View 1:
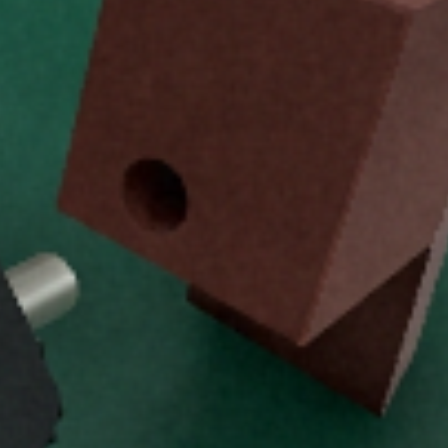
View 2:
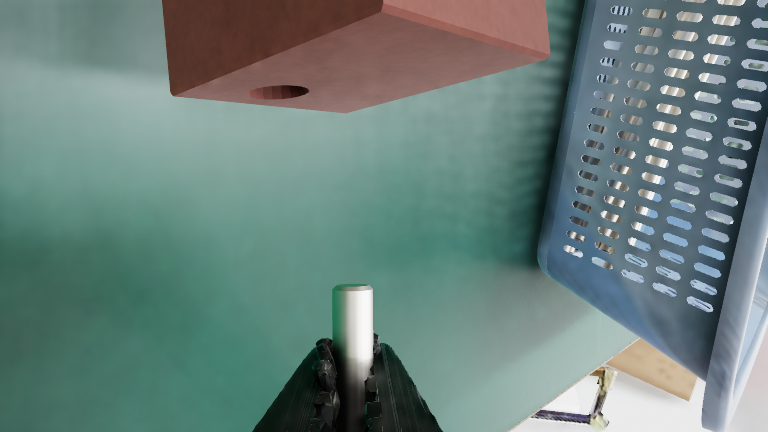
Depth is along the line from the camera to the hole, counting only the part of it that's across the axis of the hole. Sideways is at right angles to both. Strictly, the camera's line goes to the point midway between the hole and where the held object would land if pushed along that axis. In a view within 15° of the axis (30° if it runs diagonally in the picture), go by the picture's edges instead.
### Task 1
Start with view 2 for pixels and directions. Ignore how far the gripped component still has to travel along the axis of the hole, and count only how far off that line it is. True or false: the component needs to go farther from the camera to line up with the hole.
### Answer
False
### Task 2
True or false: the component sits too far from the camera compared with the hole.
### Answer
True
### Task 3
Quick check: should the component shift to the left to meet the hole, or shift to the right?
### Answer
It should shift to the left.
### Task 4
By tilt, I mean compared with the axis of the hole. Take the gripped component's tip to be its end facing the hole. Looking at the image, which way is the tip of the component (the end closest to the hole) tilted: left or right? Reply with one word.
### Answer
right
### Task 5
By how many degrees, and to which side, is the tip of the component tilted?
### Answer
5° to the right
